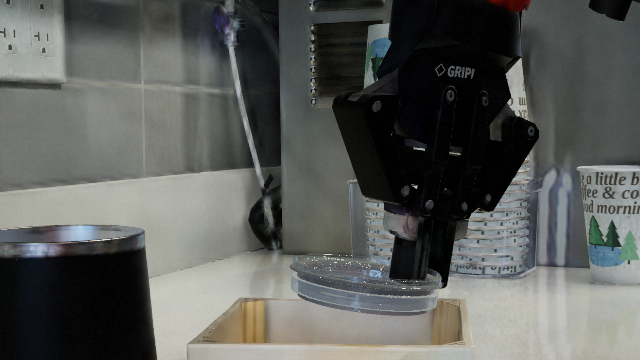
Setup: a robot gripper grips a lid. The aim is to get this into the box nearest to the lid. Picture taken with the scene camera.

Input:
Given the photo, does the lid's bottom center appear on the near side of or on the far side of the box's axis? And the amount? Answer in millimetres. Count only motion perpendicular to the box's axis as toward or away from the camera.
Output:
Hard to tell from this view: somewhere between 7 mm to the near side and 6 mm to the far side. I'd look again from closer, or from another side.
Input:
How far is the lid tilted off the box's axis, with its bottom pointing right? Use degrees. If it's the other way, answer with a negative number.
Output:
-7
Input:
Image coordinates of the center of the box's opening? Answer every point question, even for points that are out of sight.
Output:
(341, 320)
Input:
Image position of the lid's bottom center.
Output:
(362, 301)
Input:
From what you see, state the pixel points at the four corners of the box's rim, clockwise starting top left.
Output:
(196, 343), (245, 299), (460, 301), (464, 347)
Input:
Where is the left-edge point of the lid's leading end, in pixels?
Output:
(297, 293)
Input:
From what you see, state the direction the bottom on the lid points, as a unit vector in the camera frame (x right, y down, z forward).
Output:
[-0.12, 0.99, 0.06]
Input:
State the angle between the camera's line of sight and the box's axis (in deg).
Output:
79°
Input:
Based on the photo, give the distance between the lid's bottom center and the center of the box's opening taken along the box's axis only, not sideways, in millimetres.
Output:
10 mm
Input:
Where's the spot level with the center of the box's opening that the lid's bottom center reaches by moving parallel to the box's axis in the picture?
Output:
(362, 321)
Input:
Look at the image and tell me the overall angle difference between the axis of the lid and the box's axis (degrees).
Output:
7°
